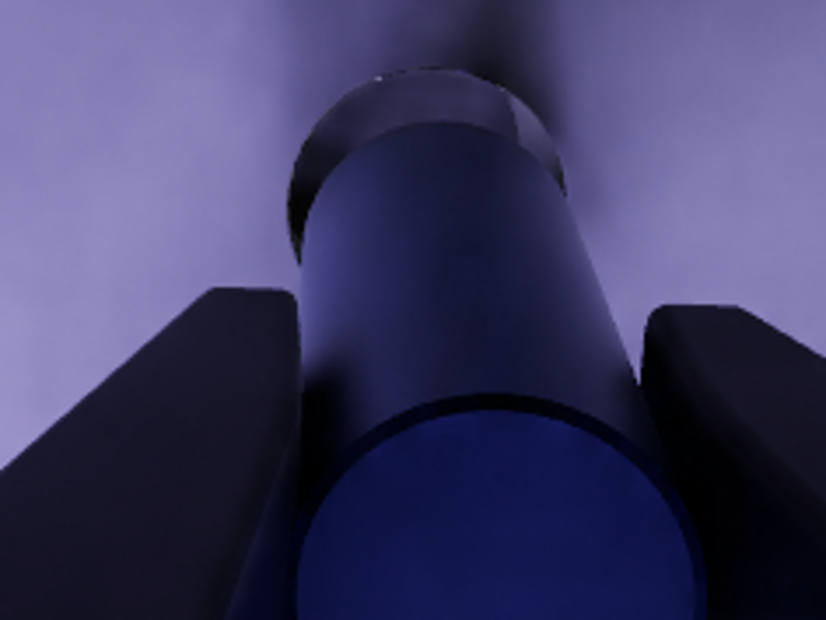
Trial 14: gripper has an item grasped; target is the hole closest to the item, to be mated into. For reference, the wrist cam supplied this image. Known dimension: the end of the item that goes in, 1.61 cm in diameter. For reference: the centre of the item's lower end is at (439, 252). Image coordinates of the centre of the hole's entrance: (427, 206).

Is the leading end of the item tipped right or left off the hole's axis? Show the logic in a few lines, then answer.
Leading end at (439, 252)
30 mm back along its center line: (468, 426)
If it were straight, that would be at (546, 424)
The difference has a component of 76.5 px left
At about 21.51 px/mm, that's 76.5 / 21.51 = 3.6 mm
Its tail end leans asin(3.6 / 30) = 7° that way, so its leading end points right
So: right
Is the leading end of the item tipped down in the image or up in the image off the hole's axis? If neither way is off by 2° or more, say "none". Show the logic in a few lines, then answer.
Leading end at (439, 252)
30 mm back along its center line: (468, 426)
If it were straight, that would be at (546, 424)
The difference has a component of 3.0 px down in the image
At about 20.84 px/mm, that's 3.0 / 20.84 = 0.1 mm
Its tail end leans asin(0.1 / 30) = 0° that way
So: none
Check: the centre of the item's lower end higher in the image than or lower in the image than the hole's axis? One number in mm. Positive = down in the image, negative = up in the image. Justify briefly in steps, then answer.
Leading end at (439, 252), hole at (427, 206)
Gap along the axis ≈ 4.8 mm
Pushed straight in, it lands at (426, 231)
Its miss has a component of 25.3 px down in the image
Scale that way ≈ 16.07 px/mm
Offset = 25.3 / 16.07 = 1.6 mm
So: +1.6
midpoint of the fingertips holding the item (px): (431, 406)
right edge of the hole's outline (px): (565, 204)
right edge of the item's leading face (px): (578, 255)
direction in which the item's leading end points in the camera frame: [0.07, -0.16, 0.99]
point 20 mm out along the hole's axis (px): (488, 299)
